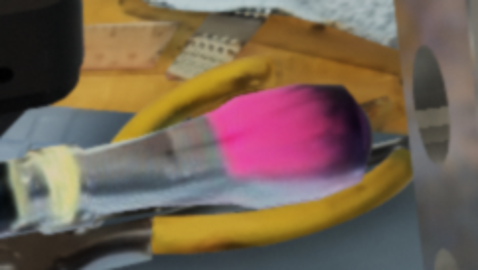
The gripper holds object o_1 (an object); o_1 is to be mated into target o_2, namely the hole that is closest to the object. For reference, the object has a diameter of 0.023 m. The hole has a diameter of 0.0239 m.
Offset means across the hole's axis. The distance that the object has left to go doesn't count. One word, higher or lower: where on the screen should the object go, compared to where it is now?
higher

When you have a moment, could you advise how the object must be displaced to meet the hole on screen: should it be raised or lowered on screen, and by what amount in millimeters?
Raised, 3.1 mm

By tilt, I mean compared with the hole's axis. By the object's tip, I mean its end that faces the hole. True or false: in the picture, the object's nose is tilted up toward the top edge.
True

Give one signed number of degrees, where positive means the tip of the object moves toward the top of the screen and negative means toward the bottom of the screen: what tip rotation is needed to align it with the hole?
-2

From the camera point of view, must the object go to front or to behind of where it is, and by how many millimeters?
To front, 3.5 mm

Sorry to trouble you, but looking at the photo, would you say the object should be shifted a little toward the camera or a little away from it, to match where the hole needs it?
toward

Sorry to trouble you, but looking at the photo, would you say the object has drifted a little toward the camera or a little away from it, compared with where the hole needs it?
away

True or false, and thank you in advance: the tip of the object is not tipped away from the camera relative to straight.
False

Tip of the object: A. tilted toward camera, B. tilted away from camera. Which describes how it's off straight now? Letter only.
B

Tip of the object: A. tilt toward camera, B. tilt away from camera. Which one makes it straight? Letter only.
A
